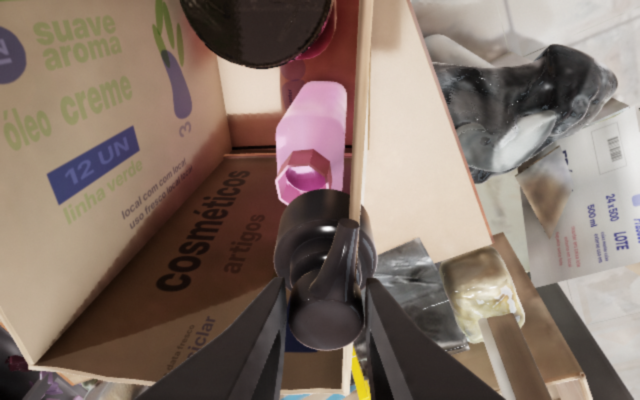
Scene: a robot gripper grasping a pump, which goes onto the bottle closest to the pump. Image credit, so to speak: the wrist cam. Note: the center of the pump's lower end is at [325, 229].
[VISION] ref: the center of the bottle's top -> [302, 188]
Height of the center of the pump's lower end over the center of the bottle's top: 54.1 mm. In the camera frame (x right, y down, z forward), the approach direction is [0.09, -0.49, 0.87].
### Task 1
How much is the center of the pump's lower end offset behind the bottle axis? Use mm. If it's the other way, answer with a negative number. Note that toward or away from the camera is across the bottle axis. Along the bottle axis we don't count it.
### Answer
-13.8
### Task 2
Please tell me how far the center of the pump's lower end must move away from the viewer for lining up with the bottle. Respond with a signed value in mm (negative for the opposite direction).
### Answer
13.8
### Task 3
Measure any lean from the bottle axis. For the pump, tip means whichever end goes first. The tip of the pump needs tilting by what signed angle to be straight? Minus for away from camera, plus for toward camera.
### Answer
+2°
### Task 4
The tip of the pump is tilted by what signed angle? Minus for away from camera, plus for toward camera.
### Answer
-2°
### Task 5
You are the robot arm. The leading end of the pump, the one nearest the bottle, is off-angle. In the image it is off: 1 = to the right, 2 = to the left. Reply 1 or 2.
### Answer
2
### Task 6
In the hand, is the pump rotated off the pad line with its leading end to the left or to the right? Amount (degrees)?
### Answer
1 degree left
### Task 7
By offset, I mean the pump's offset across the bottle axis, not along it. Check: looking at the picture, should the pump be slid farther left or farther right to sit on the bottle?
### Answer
Farther left
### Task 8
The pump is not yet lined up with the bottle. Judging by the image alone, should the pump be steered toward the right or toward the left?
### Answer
Toward the left
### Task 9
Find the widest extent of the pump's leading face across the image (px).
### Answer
91
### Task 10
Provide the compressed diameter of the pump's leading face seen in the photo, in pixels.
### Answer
77
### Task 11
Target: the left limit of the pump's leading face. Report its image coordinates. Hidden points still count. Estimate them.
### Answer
[279, 222]
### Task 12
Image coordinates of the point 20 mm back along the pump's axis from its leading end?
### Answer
[325, 261]
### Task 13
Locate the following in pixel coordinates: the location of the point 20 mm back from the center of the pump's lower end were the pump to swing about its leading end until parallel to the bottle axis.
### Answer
[320, 262]
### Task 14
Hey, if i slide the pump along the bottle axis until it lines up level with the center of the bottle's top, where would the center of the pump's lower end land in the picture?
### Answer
[333, 170]
